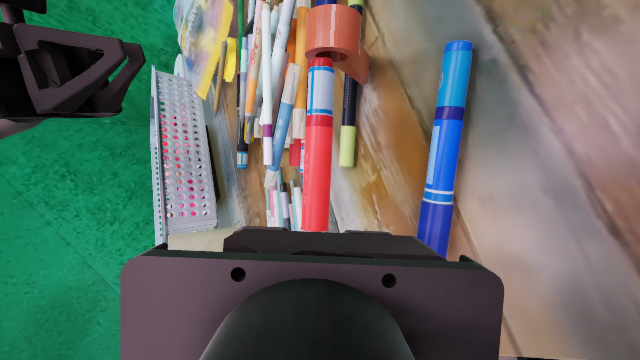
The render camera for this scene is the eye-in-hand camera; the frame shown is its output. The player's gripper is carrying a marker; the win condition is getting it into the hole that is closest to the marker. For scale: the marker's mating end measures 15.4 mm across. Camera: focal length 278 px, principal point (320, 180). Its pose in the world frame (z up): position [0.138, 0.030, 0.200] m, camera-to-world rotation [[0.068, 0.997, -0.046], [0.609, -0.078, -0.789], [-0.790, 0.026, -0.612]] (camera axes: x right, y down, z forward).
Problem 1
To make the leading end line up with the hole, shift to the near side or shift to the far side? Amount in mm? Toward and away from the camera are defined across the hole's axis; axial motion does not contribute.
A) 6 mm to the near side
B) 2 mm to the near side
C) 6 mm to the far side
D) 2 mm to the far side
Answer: C
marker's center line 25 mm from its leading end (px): (320, 103)
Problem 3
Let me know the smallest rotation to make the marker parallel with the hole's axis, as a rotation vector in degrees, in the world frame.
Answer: [0, 2, -3]
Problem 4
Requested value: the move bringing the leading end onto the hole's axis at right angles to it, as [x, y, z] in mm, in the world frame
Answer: [-0.2, -1.0, -7.9]
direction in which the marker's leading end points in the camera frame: [0.04, -1.00, -0.04]
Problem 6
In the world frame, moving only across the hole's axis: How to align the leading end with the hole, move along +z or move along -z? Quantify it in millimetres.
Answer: -z, 8 mm
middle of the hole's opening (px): (331, 56)
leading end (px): (322, 60)
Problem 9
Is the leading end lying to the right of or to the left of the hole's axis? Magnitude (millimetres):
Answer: left, 6 mm
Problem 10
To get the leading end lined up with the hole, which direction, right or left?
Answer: right
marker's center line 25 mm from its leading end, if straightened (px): (320, 104)
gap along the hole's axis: 4 mm
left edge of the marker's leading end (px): (310, 60)
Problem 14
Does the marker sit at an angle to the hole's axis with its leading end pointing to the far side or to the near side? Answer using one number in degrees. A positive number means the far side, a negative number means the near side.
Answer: 4
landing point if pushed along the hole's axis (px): (322, 53)
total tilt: 4 degrees
